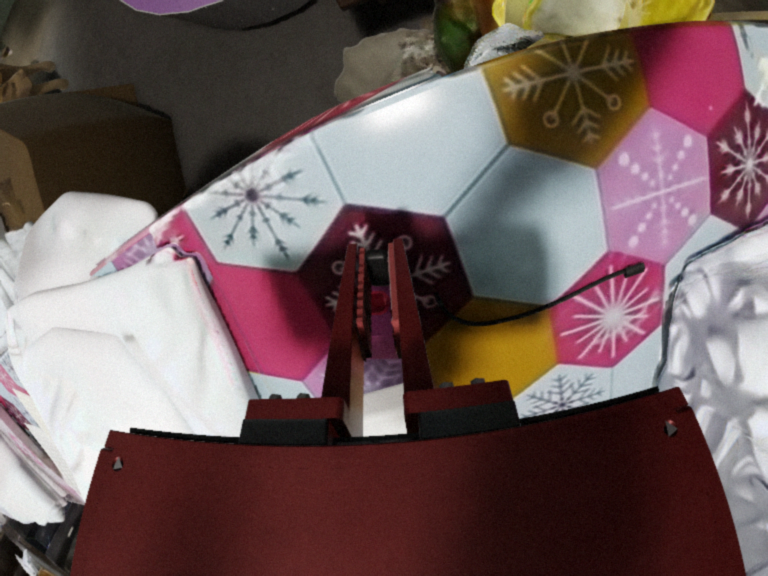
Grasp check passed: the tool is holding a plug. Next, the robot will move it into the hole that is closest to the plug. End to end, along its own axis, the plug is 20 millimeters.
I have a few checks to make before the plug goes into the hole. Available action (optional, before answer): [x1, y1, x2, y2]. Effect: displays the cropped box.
[320, 240, 430, 350]
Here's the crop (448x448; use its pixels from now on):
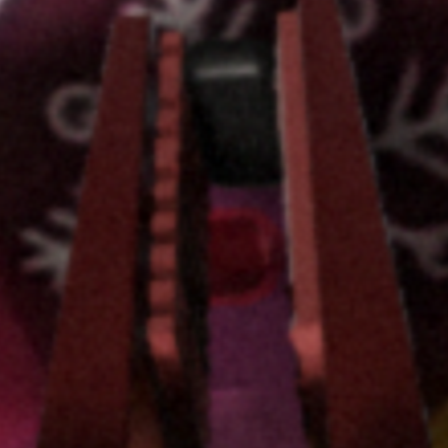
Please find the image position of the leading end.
(250, 175)
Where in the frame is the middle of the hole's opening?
(207, 257)
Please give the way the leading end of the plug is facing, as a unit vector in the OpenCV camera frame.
[0.12, 0.63, 0.77]
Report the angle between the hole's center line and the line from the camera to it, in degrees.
35
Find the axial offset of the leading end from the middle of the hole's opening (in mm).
10.7
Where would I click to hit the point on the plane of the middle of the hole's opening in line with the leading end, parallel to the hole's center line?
(271, 228)
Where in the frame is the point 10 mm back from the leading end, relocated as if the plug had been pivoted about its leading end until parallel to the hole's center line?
(229, 120)
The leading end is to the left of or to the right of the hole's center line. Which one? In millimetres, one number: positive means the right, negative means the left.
8.1
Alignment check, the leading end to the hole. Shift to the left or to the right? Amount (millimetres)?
8.1 mm left
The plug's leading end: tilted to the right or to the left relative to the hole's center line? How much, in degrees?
7° left
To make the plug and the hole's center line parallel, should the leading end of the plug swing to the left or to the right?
Right
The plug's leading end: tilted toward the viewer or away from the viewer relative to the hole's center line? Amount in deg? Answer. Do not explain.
2° toward
